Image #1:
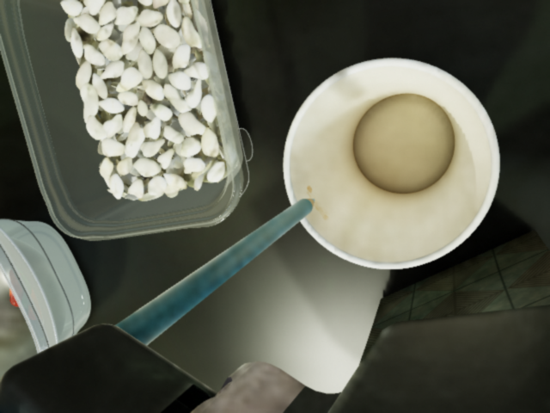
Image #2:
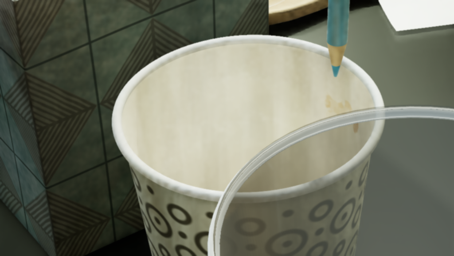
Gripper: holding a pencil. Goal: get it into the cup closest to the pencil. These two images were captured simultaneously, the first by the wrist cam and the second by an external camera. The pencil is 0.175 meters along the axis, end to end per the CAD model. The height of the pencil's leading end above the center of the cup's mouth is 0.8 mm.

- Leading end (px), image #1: [313, 199]
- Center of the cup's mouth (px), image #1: [383, 168]
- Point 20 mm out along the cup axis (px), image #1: [377, 176]
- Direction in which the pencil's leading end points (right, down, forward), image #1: [0.34, -0.21, 0.92]
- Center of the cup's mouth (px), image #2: [248, 108]
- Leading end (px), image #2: [335, 76]
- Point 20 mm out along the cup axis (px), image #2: [246, 58]
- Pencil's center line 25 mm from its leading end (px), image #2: [338, 13]
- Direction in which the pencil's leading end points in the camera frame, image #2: [0.01, 0.80, 0.60]
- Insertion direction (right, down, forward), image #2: [0.04, 0.79, 0.61]
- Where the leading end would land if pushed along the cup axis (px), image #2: [335, 78]
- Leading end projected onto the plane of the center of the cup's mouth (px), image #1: [314, 199]

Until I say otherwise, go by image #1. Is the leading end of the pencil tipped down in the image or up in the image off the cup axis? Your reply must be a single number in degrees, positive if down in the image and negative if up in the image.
0

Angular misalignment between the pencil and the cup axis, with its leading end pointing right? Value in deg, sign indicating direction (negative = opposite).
1

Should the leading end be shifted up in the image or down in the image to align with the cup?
Up

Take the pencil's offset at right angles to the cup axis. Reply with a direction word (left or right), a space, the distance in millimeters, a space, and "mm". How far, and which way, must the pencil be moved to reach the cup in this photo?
right 29.8 mm

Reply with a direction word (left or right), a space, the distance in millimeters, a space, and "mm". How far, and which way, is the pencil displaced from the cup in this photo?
left 29.8 mm
